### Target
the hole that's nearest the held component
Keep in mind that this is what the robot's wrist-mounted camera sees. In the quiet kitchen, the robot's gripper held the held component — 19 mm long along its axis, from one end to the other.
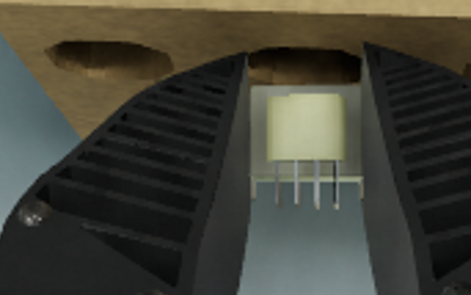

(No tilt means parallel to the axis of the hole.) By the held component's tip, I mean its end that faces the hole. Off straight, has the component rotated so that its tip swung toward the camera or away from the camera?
Toward the camera

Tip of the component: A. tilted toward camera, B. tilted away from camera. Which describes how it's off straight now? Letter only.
A

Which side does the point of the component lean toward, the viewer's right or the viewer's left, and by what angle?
The viewer's left, 3°

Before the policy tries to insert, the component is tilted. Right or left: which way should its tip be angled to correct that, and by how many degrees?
Right, 3 degrees
